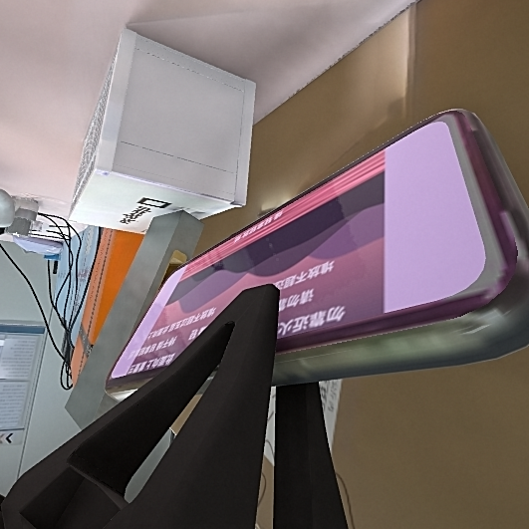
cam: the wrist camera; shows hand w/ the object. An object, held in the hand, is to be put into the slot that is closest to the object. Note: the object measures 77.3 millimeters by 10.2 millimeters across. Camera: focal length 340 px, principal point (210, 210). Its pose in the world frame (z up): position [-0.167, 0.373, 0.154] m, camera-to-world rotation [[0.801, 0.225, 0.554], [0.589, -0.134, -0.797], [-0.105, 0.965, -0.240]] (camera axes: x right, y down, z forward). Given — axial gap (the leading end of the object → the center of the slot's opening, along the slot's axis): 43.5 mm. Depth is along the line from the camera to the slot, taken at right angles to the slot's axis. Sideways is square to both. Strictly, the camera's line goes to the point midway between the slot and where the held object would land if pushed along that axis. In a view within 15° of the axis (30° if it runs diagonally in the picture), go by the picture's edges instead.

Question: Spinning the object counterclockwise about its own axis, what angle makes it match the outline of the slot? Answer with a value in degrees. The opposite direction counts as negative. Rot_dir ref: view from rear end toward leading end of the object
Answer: 16
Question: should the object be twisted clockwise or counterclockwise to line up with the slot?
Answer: counterclockwise
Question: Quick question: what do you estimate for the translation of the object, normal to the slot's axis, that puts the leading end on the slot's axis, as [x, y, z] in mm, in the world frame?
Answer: [29.8, 0.0, -6.8]
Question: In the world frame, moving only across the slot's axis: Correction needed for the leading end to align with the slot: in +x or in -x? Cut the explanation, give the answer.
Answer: +x
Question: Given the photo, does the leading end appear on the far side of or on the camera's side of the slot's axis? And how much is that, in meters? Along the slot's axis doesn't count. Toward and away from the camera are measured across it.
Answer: 0.0281 m to the camera's side
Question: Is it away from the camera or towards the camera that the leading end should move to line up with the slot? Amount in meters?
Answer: 0.0281 m away
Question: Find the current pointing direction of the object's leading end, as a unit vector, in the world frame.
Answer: [0.00, -0.95, 0.32]
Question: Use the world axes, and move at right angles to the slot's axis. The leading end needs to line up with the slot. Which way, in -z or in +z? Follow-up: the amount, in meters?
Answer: 0.0068 m -z
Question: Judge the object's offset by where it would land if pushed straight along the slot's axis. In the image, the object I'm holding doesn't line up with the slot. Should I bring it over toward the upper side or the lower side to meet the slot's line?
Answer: upper
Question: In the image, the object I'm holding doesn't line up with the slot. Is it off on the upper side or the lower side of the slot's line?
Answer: lower
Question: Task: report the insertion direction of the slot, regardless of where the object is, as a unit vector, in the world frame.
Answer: [0.00, -1.00, 0.00]
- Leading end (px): (144, 328)
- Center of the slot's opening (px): (157, 311)
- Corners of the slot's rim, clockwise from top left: (172, 256), (184, 263), (140, 371), (126, 367)
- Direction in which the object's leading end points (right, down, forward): [-0.59, 0.43, 0.68]
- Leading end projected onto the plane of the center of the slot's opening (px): (114, 319)
